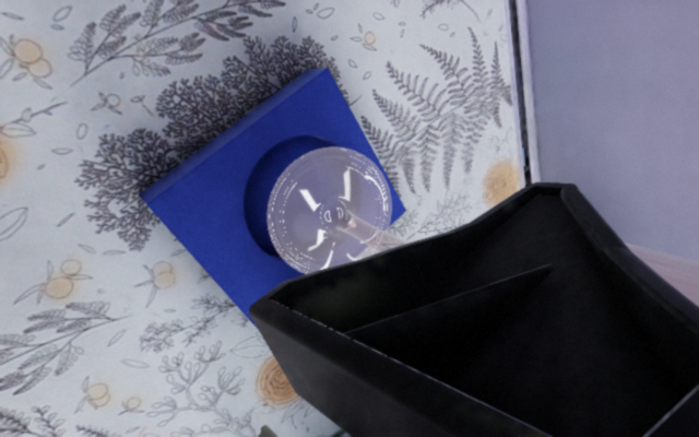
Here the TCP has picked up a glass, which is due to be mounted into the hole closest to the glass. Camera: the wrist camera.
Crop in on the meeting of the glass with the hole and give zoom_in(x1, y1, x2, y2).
zoom_in(120, 70, 430, 380)
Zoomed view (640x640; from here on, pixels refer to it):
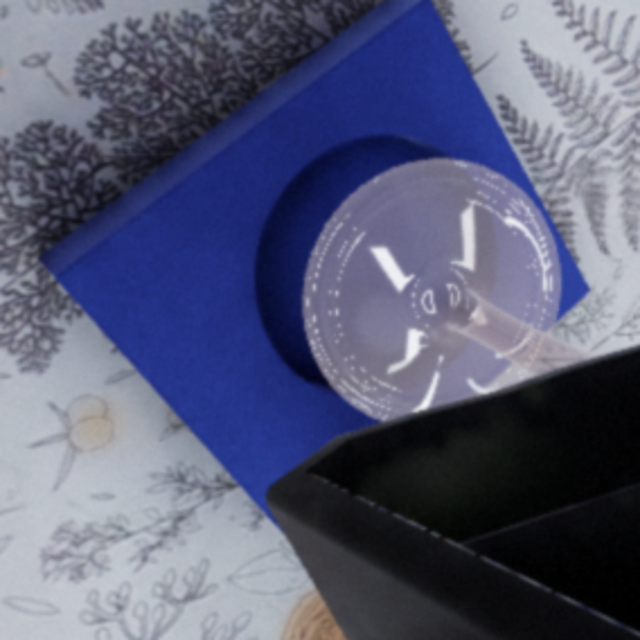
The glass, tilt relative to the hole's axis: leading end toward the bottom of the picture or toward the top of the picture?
Up
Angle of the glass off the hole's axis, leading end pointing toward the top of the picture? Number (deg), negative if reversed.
3
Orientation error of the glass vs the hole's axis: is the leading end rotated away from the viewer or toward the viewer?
Away
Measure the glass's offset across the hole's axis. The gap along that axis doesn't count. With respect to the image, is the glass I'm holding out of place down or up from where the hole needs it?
down
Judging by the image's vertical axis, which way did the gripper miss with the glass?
Down
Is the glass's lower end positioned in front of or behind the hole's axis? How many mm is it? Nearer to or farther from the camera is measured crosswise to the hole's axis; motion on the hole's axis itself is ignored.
9 mm behind
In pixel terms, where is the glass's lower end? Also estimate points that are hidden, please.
(436, 295)
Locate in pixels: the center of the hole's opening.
(384, 270)
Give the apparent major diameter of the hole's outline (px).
268
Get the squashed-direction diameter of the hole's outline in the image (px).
237
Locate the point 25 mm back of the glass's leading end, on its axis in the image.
(474, 317)
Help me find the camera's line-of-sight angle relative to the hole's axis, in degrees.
28
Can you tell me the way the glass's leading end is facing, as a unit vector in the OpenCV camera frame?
[-0.39, -0.22, 0.90]
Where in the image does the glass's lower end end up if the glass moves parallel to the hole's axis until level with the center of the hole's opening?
(409, 284)
